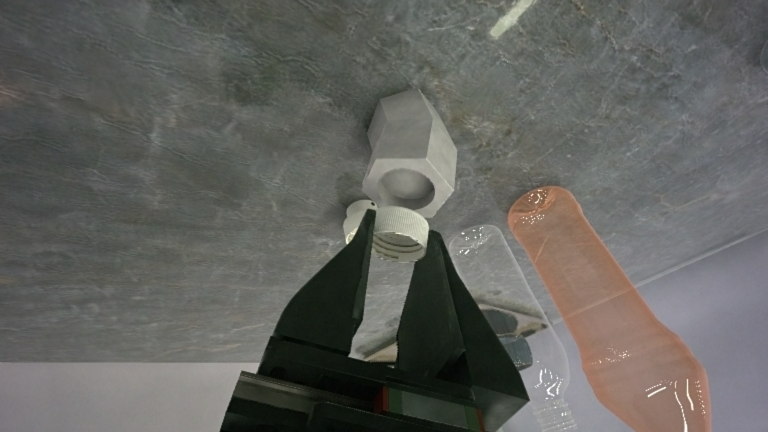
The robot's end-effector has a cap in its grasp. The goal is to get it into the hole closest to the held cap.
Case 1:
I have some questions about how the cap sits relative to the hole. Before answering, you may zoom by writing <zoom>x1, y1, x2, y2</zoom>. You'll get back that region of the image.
<zoom>340, 130, 480, 270</zoom>
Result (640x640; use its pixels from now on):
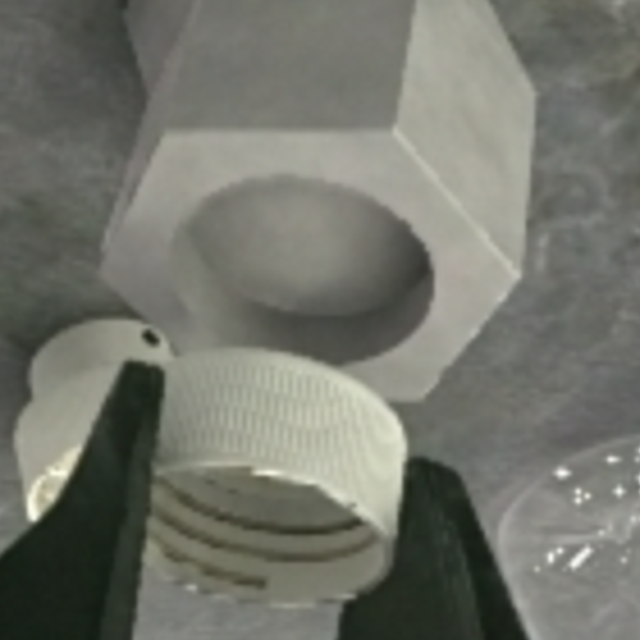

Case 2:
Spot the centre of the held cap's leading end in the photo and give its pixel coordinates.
(267, 422)

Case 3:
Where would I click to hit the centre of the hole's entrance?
(299, 277)

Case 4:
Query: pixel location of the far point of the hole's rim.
(282, 362)

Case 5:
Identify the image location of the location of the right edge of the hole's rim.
(431, 303)

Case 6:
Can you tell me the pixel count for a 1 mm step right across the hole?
8.8

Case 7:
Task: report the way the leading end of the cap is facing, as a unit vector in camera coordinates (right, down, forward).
[0.18, -0.83, 0.53]

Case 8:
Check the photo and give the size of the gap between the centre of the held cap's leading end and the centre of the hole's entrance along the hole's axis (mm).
21.6 mm

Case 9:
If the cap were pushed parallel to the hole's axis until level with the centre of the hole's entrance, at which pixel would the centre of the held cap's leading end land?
(298, 276)

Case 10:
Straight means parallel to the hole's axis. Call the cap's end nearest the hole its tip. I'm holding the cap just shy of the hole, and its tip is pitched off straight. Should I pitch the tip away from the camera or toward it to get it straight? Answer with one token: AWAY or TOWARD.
AWAY

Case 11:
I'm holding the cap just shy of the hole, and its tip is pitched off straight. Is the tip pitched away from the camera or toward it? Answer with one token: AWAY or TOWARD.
TOWARD

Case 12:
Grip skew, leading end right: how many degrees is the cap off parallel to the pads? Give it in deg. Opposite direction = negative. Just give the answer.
0
